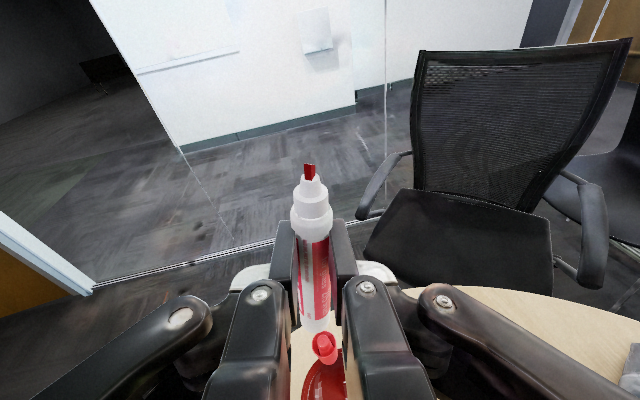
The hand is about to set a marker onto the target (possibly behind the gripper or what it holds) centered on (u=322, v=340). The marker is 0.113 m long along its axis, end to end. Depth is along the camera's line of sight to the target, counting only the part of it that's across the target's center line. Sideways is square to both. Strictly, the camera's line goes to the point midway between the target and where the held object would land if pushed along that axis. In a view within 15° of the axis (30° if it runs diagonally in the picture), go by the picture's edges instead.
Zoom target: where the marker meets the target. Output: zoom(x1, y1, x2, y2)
zoom(280, 270, 390, 380)
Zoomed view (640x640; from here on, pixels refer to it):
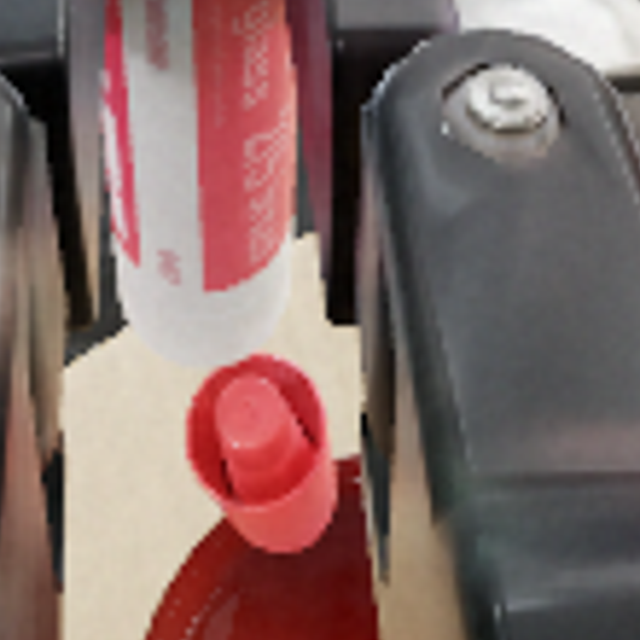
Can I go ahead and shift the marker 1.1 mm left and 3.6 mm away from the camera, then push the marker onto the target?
Not yet. Swing the marker's top 9° left and 4° away from the camera, pivoting on its leading end. Then make that move, and slide it straight on.
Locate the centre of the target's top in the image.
[248, 411]
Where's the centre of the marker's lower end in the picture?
[205, 283]
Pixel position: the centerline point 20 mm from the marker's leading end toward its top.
[201, 188]
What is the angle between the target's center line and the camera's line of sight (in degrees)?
23
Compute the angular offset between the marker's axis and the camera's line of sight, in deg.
25
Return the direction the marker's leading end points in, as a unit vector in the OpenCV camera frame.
[0.01, 0.77, 0.64]
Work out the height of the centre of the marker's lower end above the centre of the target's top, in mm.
40.6
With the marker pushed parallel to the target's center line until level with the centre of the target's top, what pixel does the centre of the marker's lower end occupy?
[267, 434]
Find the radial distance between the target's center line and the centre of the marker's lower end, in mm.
3.8
